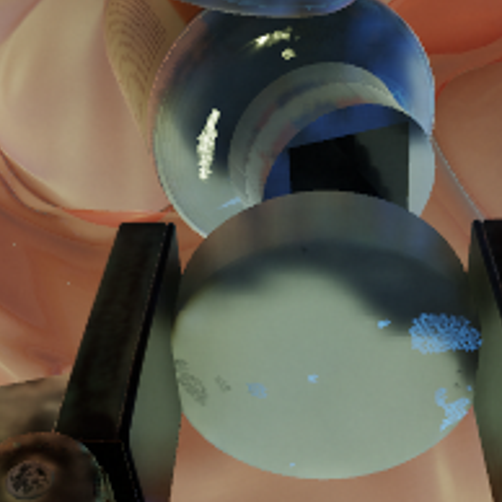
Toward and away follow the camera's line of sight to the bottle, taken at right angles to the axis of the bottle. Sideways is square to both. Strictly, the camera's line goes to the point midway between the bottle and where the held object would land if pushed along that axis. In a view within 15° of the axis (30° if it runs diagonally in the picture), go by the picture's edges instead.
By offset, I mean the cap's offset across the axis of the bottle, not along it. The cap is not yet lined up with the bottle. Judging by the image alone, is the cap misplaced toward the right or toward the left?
Toward the left
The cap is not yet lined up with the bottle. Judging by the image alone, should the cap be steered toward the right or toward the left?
Toward the right
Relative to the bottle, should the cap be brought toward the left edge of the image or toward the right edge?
It should be brought toward the right edge.
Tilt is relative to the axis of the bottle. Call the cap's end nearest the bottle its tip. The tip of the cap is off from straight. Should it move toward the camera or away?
toward
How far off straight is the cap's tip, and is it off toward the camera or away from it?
12°, away from the camera
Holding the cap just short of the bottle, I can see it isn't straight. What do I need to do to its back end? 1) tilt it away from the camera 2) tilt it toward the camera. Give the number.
1
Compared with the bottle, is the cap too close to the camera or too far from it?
Too close
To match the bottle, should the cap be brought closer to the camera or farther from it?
Farther
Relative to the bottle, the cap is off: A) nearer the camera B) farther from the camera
A
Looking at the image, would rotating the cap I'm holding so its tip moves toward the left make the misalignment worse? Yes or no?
No
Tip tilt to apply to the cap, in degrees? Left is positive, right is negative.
+17°
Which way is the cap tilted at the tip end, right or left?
Right
